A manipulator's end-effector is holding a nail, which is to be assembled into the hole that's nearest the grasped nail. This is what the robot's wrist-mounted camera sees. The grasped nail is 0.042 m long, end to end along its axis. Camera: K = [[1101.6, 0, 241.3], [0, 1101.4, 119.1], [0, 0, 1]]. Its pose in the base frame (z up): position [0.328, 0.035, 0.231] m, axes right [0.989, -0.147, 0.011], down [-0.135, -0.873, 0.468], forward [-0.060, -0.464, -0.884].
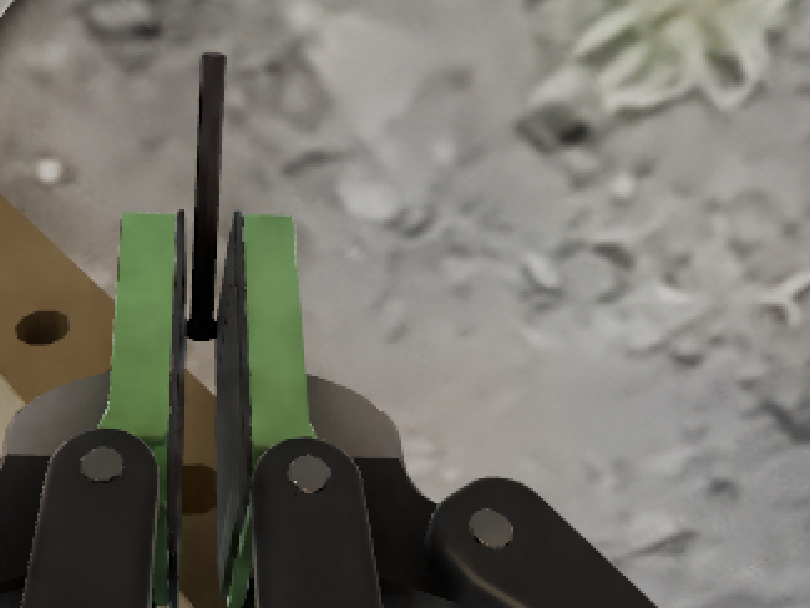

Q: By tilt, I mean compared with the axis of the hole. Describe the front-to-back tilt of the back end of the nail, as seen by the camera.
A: Leaning away from the camera
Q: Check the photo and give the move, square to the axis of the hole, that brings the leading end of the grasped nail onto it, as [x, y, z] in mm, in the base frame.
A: [-2.3, 0.3, 0.2]
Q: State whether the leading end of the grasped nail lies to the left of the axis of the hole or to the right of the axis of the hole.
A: right
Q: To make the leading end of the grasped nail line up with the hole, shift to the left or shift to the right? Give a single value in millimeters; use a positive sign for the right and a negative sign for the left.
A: -2.3
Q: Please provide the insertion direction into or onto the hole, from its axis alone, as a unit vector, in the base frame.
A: [-0.13, -0.99, 0.00]
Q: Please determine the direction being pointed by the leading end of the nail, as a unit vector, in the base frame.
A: [-0.20, -0.97, 0.17]
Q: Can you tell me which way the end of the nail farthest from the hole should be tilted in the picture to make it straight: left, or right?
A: Left
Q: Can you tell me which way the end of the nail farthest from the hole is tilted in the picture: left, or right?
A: Right
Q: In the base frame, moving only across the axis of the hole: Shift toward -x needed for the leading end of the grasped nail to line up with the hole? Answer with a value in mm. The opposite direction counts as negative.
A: 2.3
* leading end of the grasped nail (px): (201, 332)
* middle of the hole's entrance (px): (193, 488)
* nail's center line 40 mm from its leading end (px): (212, 68)
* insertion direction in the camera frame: [0.02, 0.88, 0.47]
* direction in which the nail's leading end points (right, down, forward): [-0.05, 0.95, 0.31]
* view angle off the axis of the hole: 44°
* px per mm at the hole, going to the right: 6.3
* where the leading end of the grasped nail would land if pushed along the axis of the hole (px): (207, 487)
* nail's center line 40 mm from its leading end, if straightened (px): (190, 86)
